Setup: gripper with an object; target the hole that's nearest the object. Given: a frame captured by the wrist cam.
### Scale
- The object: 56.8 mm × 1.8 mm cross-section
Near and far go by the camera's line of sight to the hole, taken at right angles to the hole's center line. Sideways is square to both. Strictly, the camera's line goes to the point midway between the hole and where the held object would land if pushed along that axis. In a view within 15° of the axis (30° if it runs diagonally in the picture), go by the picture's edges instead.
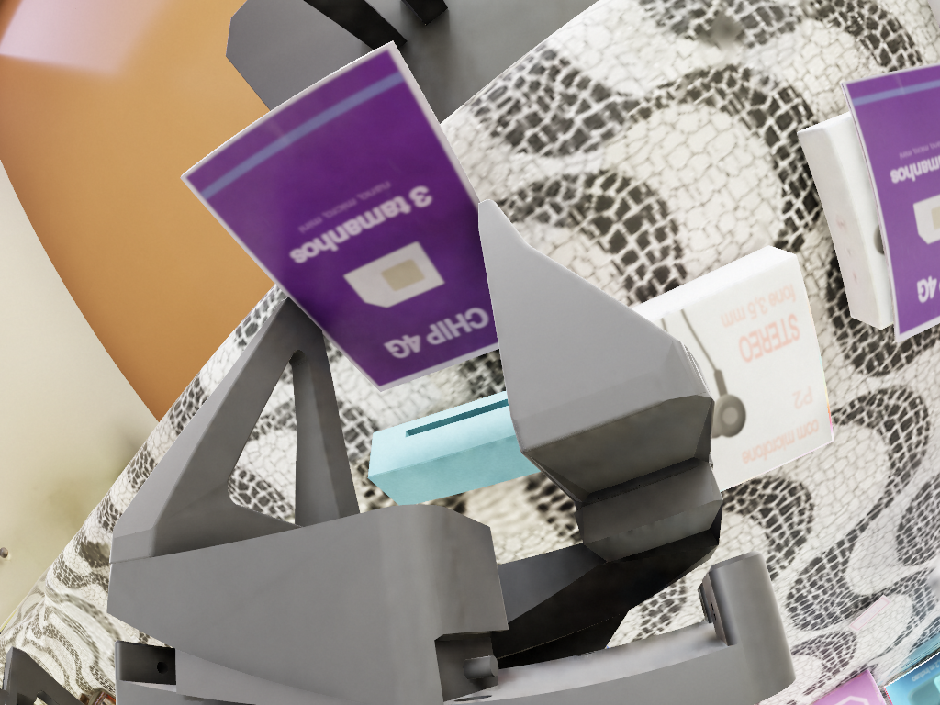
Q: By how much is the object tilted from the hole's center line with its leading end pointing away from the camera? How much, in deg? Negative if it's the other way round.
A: +6
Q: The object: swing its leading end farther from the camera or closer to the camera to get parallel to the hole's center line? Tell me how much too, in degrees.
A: closer, 6°
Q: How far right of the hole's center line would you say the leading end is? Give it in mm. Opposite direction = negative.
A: +4.1
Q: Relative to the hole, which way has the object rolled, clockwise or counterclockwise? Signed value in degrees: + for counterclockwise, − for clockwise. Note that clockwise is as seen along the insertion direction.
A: +1
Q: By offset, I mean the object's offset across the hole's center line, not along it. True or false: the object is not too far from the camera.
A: True
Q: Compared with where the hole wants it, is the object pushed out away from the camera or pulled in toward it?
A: Pulled in
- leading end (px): (458, 361)
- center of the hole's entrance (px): (477, 411)
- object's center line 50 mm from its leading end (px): (372, 245)
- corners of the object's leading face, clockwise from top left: (380, 387), (543, 327), (545, 331), (380, 392)
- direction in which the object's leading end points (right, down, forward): [0.41, 0.58, 0.71]
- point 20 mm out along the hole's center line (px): (452, 375)
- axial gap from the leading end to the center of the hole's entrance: 25.8 mm
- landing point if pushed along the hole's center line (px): (490, 409)
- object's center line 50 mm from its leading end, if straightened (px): (374, 233)
